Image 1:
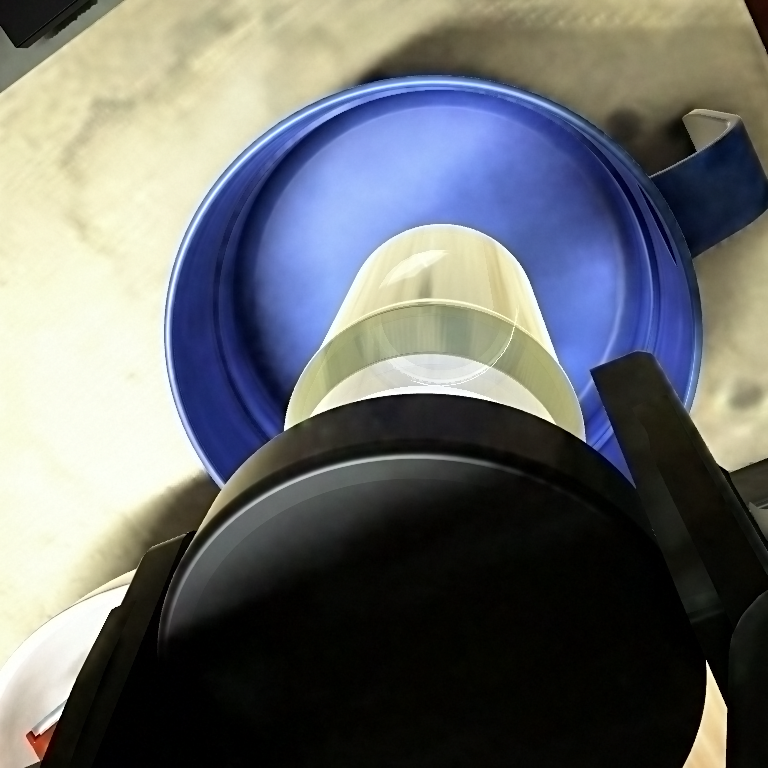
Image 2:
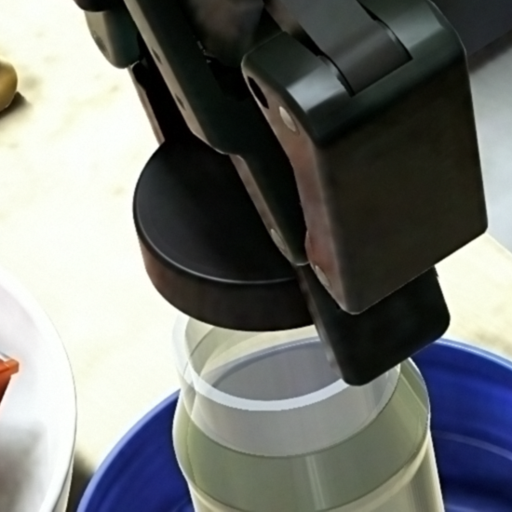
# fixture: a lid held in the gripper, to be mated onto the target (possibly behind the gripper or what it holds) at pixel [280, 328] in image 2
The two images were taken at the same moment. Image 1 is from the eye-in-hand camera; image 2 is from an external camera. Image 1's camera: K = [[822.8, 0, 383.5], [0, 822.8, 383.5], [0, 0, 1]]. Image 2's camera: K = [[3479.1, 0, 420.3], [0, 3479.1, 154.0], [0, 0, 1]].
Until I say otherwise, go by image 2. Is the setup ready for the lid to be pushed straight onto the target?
No. Shift the lid 3.9 mm to the left and 1.2 mm away from the viewer. Then push it straight on.
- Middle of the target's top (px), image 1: (427, 526)
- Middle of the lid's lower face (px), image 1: (428, 617)
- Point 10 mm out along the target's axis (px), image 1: (424, 569)
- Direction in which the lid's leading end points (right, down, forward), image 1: [0.09, -0.36, 0.93]
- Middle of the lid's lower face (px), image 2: (282, 231)
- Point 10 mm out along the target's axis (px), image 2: (272, 289)
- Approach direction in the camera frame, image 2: [0.12, 0.72, 0.68]
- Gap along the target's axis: 24.8 mm
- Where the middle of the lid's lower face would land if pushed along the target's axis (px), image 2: (303, 328)
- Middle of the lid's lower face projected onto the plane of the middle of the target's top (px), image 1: (434, 500)
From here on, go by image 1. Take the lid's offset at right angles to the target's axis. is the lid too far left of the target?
no
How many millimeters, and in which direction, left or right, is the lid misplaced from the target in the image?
0.7 mm, right
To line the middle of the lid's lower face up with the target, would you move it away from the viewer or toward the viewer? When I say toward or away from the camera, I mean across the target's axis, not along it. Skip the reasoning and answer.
Away
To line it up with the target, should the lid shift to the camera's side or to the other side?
the other side
